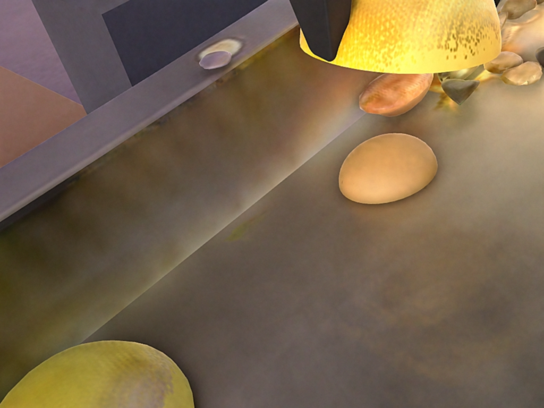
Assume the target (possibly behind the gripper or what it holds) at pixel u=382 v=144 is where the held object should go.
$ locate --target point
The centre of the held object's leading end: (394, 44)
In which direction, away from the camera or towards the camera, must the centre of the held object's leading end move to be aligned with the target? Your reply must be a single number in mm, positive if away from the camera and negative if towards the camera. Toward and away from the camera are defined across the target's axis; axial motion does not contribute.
-2.2
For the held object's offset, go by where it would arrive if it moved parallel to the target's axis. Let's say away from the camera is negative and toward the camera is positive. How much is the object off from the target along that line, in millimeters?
-2.2 mm
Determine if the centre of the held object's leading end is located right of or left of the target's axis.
right
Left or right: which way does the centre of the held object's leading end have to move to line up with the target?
left
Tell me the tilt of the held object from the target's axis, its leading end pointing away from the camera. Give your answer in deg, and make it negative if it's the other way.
-11
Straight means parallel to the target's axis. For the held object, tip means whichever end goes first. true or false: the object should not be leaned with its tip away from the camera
false
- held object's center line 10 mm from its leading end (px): (396, 9)
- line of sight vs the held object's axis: 76°
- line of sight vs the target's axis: 56°
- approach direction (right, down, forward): [0.24, 0.77, 0.60]
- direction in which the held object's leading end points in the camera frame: [0.04, 0.88, 0.47]
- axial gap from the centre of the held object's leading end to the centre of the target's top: 32.1 mm
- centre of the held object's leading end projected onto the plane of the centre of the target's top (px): (407, 135)
